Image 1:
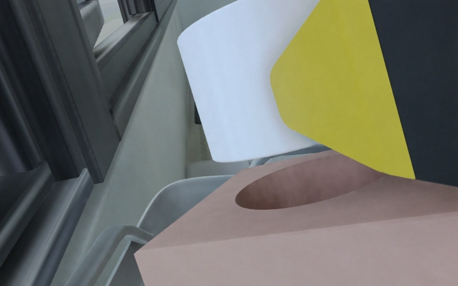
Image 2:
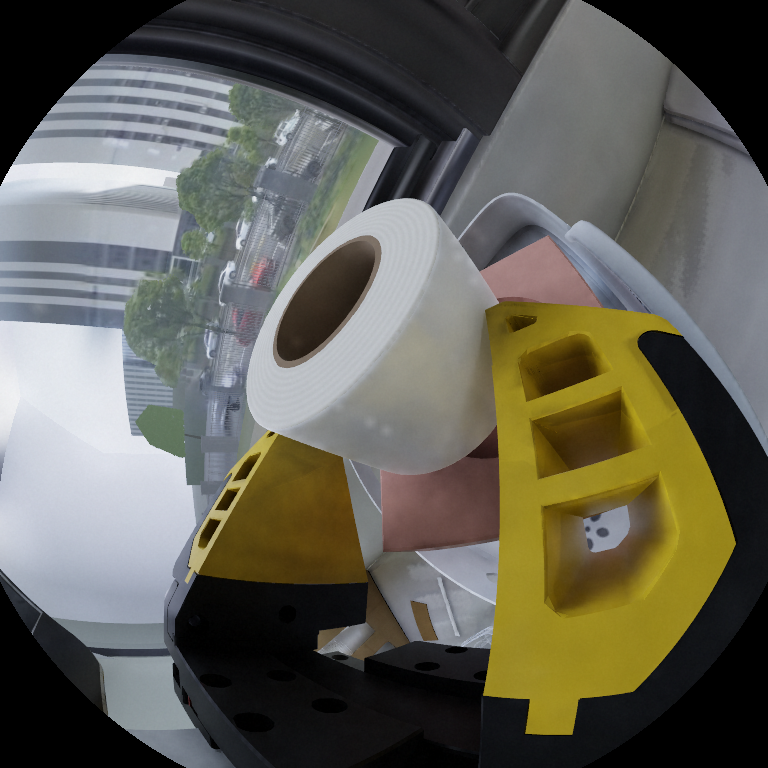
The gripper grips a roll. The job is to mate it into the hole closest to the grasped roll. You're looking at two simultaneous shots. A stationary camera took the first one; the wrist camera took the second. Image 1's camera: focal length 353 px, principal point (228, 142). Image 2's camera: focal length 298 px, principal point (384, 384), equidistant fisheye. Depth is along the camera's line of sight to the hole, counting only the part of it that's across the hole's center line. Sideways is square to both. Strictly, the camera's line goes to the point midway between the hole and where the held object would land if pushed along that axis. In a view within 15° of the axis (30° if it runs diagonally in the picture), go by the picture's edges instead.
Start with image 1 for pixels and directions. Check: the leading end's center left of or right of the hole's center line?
Right

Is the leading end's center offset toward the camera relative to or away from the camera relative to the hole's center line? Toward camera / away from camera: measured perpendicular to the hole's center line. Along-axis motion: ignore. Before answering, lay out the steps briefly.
Image 1: leading end at (299, 133), hole at (310, 177)
Image 2: leading end at (421, 373), hole at (490, 368)
Let g be the gap along the axis, d the offset away from image 1's camera, and s the offset to the right in image 1
s ≈ 0.7 mm
In image 1 it looks 15.6 mm out along the axis: 0.97 g + 0.25 d = 15.6
In image 2 it looks -17.9 mm across the axis (right is positive): 1.0 d - 0.07 s = -17.9
Solving: g = 20.7 mm, d = -17.9 mm
So: Toward

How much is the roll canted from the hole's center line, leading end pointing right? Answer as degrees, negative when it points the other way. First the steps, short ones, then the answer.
Leading end at (299, 133)
30 mm back along its center line: (276, 50)
If it were straight, that would be at (275, 51)
The difference has a component of 1.3 px right
At about 2.97 px/mm, that's 1.3 / 2.97 = 0.4 mm
Its back end leans asin(0.4 / 30) = 1° that way, so its leading end points left
So: -1
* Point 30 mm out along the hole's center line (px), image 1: (289, 106)
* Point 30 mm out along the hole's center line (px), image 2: (450, 320)
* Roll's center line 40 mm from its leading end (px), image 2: (326, 301)
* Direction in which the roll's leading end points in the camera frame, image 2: [0.63, 0.41, 0.66]
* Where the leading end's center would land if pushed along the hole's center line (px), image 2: (452, 398)
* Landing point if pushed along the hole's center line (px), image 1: (315, 189)
